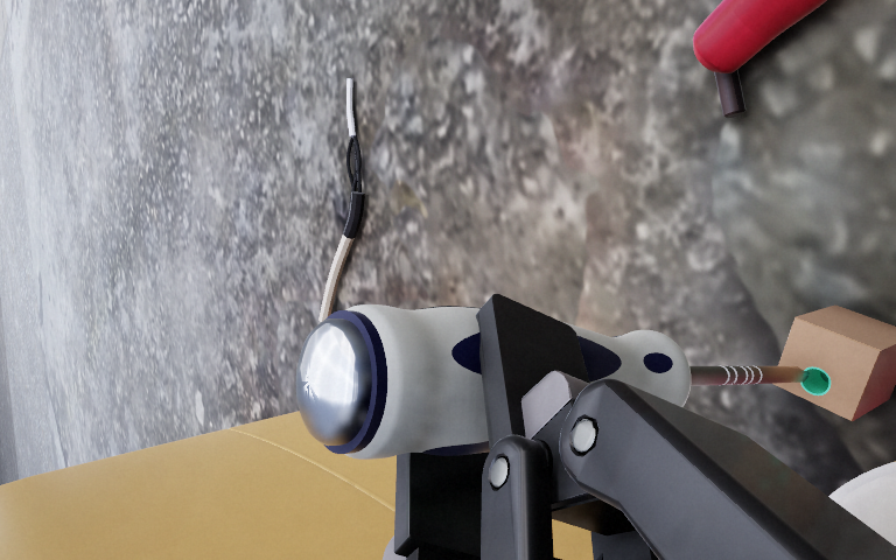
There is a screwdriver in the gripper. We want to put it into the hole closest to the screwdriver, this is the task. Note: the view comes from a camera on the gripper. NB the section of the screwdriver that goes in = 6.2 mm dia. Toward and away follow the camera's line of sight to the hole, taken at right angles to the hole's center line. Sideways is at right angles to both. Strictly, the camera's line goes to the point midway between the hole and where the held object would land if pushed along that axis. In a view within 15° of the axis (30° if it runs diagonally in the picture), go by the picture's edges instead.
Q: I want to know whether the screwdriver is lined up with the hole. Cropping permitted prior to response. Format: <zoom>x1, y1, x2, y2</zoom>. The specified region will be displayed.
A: <zoom>740, 320, 860, 440</zoom>
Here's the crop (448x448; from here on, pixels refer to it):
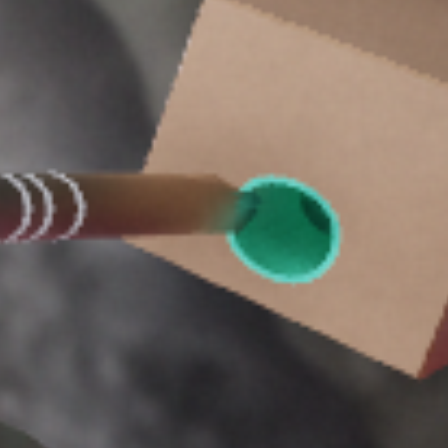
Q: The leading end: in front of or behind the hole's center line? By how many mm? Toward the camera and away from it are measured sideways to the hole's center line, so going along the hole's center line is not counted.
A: Behind, 0.6 mm
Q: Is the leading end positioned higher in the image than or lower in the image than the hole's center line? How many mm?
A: Higher, 3.4 mm
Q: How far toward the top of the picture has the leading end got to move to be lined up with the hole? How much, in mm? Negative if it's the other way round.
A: -3.4
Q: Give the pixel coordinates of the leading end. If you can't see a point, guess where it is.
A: [255, 203]
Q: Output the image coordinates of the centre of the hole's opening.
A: [282, 229]
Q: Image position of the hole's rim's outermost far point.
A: [239, 248]
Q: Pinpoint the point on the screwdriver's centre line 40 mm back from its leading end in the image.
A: [72, 206]
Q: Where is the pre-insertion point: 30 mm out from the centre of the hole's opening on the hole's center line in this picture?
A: [152, 289]
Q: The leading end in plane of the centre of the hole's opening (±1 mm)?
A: Yes
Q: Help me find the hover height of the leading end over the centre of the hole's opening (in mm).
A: 0.6 mm
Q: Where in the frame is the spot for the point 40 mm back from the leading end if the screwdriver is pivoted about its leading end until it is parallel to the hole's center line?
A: [76, 281]
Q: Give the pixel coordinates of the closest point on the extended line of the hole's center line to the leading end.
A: [279, 230]
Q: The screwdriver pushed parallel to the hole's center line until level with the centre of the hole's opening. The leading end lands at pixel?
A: [258, 202]
